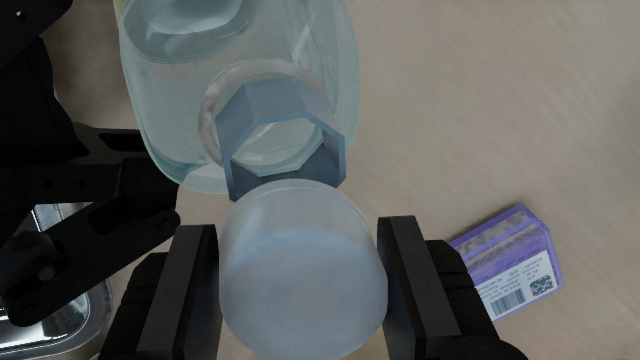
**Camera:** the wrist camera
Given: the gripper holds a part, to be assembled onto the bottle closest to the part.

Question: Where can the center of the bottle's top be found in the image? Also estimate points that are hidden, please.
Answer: [286, 168]

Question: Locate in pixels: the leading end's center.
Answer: [295, 245]

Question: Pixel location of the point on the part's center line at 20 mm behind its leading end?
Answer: [296, 305]

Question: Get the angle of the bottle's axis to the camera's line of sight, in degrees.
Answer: 35°

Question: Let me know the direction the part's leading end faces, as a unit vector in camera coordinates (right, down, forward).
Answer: [-0.05, -0.45, 0.89]

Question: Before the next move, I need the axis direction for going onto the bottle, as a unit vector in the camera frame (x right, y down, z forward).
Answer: [-0.23, -0.55, 0.80]

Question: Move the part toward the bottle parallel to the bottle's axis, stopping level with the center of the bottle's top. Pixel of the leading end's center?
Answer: [287, 219]

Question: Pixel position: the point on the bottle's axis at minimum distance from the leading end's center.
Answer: [294, 193]

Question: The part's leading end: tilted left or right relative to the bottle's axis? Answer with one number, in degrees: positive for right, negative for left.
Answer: 9

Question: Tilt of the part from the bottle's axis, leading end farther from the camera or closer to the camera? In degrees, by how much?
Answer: farther, 10°

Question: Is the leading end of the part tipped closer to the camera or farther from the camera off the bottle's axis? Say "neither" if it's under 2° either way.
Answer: farther

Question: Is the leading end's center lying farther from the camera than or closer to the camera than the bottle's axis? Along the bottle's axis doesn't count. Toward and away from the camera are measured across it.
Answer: farther

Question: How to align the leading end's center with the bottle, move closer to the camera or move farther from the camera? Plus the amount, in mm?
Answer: closer, 13.3 mm
